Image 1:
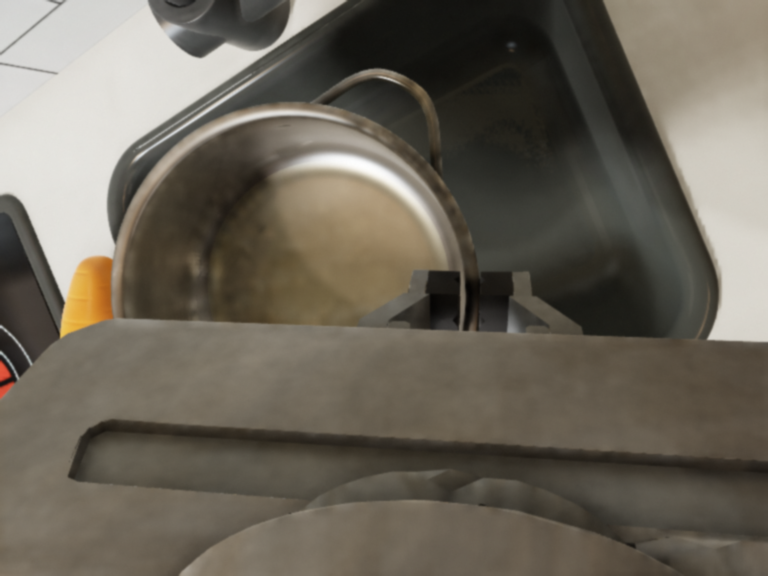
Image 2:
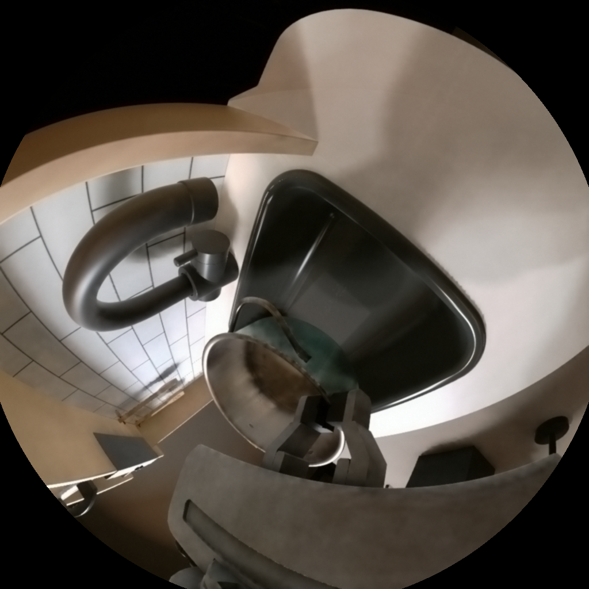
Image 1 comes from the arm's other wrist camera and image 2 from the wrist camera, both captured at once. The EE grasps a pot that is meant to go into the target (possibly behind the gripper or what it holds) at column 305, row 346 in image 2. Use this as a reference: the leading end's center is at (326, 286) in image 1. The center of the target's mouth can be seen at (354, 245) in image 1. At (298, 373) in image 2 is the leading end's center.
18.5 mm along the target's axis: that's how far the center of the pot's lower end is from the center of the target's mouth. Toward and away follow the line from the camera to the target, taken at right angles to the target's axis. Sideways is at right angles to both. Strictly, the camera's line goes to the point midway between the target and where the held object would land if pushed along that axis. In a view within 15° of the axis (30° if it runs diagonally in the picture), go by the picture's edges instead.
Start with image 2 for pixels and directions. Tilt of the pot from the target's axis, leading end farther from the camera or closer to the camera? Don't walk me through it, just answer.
Farther
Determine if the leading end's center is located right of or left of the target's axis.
Right
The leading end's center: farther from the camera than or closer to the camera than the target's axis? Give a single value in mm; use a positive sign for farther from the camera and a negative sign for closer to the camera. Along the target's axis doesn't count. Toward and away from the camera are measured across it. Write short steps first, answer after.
Image 2: leading end at (298, 373), target at (305, 346)
Image 1: leading end at (326, 286), target at (354, 245)
Let g be the gap along the axis, d the offset away from image 2's camera, and s the offset to the right in image 2
s ≈ 10.9 mm
In image 2 it looks 20.5 mm out along the axis: 0.82 g + 0.57 d - 0.02 s = 20.5
In image 1 it looks 14.7 mm out along the axis: 0.43 g + 0.89 d - 0.17 s = 14.7
Solving: g = 18.6 mm, d = 9.6 mm
Answer: 9.6
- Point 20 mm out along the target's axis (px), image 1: (333, 251)
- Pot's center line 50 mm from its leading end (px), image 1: (288, 296)
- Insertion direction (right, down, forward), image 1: [0.37, -0.17, 0.91]
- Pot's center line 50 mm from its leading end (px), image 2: (262, 410)
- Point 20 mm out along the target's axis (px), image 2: (291, 361)
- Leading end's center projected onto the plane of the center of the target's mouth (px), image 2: (310, 359)
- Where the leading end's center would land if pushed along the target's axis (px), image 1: (346, 278)
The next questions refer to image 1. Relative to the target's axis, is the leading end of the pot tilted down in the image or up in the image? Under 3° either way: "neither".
neither
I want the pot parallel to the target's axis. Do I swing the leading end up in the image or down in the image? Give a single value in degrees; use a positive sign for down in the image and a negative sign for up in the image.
-2
